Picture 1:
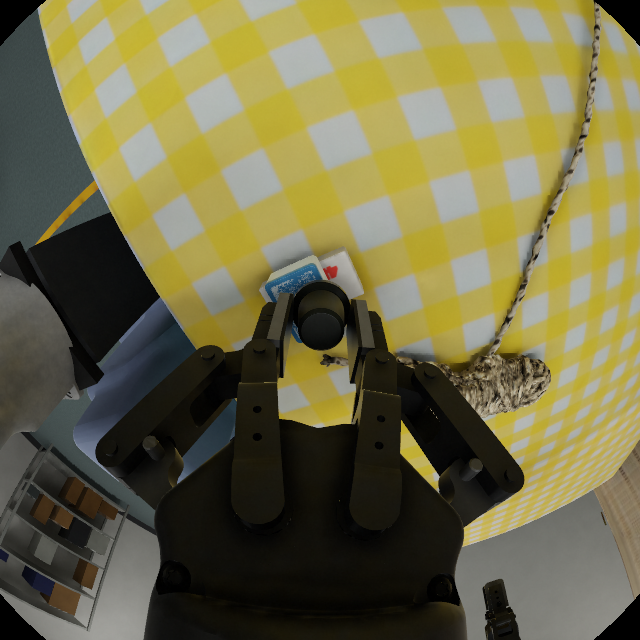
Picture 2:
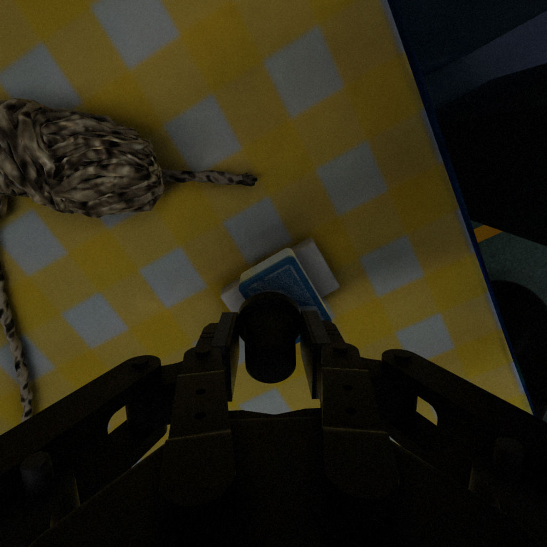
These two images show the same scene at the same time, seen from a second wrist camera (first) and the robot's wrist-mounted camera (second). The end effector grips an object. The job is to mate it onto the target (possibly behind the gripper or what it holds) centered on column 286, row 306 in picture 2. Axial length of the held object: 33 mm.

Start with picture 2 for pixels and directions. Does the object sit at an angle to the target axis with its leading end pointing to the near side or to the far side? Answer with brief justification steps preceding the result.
Leading end at [269, 317]
30 mm back along its center line: [270, 362]
If it were straight, that would be at [271, 352]
The difference has a component of 10.9 px to the far side
At about 2.12 px/mm, that's 10.9 / 2.12 = 5.1 mm
Its tail end leans asin(5.1 / 30) = 10° that way, so its leading end points to the near side
Final answer: Near side

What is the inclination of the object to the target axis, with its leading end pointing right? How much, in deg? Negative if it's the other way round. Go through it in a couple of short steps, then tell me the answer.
Leading end at [269, 317]
30 mm back along its center line: [270, 362]
If it were straight, that would be at [271, 352]
The difference has a component of 1.8 px left
At about 2.48 px/mm, that's 1.8 / 2.48 = 0.7 mm
Its tail end leans asin(0.7 / 30) = 1° that way, so its leading end points right
Final answer: 1

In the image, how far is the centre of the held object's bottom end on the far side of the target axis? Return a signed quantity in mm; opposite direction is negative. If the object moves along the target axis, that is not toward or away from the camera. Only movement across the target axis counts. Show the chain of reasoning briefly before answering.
Picture 2: leading end at [269, 317], target at [286, 306]
Picture 1: leading end at [320, 307], target at [305, 307]
Let g be the gap along the axis, d the offset away from picture 2's camera, and s the offset to the right in picture 2
s ≈ -8.7 mm
In picture 2 it looks 3.8 mm out along the axis: 0.44 g + 0.9 d + 0.05 s = 3.8
In picture 1 it looks -1.2 mm out along the axis: 0.48 g - 0.87 d + 0.13 s = -1.2
Solving: g = 4.4 mm, d = 2.5 mm
Final answer: 2.5

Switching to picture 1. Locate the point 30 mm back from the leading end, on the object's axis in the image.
[321, 328]

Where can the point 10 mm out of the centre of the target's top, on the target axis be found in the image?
[304, 316]

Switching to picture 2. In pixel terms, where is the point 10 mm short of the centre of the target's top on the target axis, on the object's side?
[287, 315]

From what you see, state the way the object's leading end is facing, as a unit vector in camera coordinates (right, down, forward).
[-0.03, -0.50, 0.86]

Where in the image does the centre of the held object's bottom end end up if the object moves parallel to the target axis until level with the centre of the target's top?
[269, 313]

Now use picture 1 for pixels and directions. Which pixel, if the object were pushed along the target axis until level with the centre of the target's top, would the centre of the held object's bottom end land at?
[321, 303]

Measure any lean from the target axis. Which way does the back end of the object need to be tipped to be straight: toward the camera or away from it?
The back end needs to be tipped away from the camera.

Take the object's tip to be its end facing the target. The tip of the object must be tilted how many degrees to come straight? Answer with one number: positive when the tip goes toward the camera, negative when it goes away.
+10°
